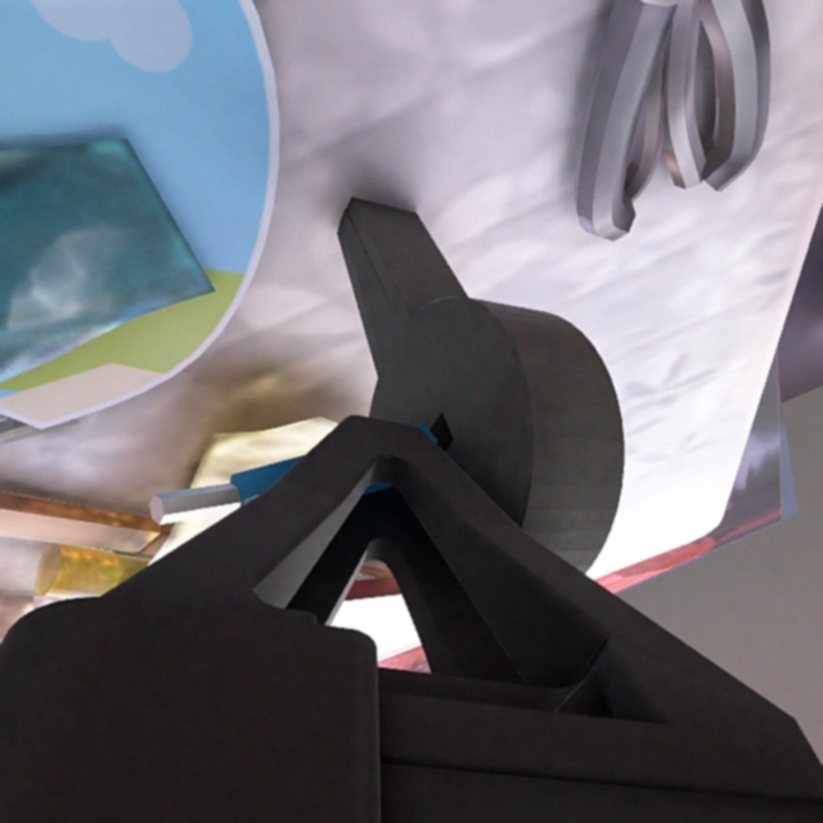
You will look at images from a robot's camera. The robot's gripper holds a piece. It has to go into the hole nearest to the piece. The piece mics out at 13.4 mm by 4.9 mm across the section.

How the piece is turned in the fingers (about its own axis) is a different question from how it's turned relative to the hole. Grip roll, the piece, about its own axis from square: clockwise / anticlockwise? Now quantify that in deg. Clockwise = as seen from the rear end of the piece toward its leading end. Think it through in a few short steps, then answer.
Across its leading end, its midline runs from x=414, y=444 to x=427, y=462
Square in the fingers, that would run from x=413, y=446 to x=428, y=460
So it's rolled about 13° clockwise
Answer: 13° clockwise

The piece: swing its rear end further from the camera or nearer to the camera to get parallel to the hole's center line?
further

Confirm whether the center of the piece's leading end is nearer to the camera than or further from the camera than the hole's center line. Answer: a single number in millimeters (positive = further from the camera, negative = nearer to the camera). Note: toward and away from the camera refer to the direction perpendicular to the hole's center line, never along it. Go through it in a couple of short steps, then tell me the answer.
Leading end at x=420, y=453, hole at x=430, y=450
Gap along the axis ≈ 3.3 mm
Pushed straight in, it lands at x=435, y=454
Its miss has a component of 4.9 px nearer to the camera
Scale that way ≈ 2.6 px/mm
Offset = 4.9 / 2.6 = 1.9 mm
Answer: -1.9

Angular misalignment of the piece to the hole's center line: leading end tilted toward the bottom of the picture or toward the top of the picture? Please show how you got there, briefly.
Leading end at x=420, y=453
50 mm back along its center line: x=170, y=512
If it were straight, that would be at x=148, y=440
The difference has a component of 67.1 px toward the bottom of the picture
At about 6.63 px/mm, that's 67.1 / 6.63 = 10.1 mm
Its rear end leans asin(10.1 / 50) = 12° that way, so its leading end points toward the top of the picture
Answer: up

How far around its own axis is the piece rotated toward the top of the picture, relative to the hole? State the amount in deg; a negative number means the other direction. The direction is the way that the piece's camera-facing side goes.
1

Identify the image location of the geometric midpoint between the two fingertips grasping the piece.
x=381, y=459

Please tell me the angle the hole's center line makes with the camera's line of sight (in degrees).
59

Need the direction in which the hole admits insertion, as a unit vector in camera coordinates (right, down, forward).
[0.87, 0.07, 0.49]
